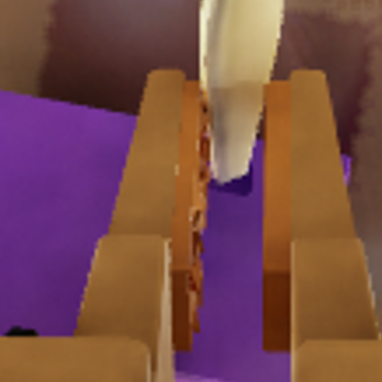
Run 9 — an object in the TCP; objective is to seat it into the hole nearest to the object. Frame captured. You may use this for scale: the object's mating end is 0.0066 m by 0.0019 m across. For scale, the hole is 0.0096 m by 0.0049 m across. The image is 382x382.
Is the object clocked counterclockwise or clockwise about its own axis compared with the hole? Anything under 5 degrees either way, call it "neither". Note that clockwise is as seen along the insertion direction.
counterclockwise

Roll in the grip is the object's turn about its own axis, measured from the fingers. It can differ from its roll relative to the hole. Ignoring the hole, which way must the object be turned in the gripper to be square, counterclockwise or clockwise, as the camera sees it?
It must be turned clockwise in the gripper.

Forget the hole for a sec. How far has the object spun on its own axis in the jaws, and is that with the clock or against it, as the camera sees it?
26 degrees against the clock

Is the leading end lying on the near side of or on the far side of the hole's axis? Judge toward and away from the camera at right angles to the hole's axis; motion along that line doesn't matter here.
near side

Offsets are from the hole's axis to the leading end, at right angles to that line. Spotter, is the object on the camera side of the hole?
Yes

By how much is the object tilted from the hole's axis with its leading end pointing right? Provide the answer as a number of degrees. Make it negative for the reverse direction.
-2

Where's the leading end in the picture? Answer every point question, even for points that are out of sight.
(230, 174)

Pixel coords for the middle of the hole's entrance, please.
(220, 175)

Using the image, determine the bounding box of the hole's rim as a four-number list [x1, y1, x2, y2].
[183, 154, 257, 197]

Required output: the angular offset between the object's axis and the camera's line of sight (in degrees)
30

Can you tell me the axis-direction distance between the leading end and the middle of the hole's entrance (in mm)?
16.5

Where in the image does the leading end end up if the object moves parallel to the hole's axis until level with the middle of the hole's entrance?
(229, 229)
